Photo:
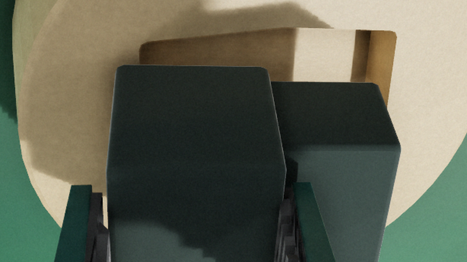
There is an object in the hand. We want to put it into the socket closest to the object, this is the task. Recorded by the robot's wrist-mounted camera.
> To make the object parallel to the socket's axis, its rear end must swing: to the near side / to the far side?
Far side
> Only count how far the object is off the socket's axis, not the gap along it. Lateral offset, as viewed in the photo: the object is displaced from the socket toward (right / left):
Left
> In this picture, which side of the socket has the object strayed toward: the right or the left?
It has strayed toward the left.
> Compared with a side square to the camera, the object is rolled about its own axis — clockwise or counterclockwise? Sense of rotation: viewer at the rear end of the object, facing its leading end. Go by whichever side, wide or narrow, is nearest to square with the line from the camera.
Clockwise
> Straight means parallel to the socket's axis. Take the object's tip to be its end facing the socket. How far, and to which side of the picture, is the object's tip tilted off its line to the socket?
10° to the right
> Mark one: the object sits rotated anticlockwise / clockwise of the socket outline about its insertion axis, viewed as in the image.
clockwise
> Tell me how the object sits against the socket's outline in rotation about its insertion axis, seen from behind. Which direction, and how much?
Clockwise, 2 degrees
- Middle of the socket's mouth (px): [271, 112]
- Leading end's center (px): [245, 142]
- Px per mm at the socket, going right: 3.9
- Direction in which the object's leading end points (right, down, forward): [-0.12, -0.56, 0.82]
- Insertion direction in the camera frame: [-0.29, -0.54, 0.79]
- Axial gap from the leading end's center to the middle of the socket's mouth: 9.4 mm
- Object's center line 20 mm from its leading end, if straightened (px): [268, 194]
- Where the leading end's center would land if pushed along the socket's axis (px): [236, 121]
